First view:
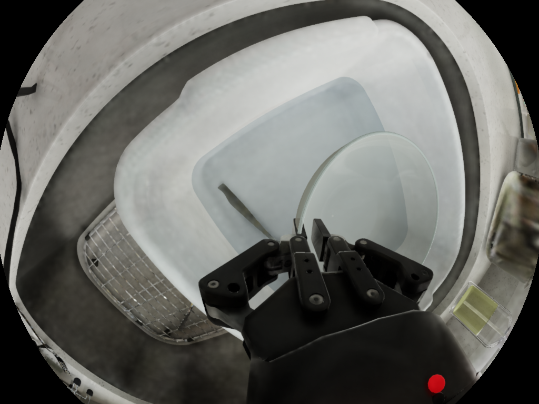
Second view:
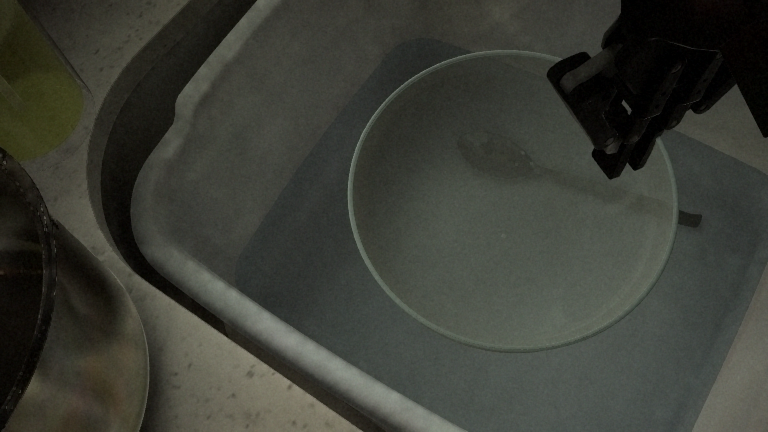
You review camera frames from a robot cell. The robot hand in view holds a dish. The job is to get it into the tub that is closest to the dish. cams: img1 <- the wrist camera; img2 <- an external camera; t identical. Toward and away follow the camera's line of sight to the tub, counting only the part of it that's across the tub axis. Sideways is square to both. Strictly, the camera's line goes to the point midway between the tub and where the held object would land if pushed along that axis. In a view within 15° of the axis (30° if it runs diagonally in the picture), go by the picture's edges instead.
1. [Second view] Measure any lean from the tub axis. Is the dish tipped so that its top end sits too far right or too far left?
right
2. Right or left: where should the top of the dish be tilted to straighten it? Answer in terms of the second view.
left
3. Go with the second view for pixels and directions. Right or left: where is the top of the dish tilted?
right
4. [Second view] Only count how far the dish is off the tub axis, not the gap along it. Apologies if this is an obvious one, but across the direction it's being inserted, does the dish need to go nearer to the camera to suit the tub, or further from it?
further
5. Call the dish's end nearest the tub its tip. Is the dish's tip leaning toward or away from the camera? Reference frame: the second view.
It's leaning away from the camera.
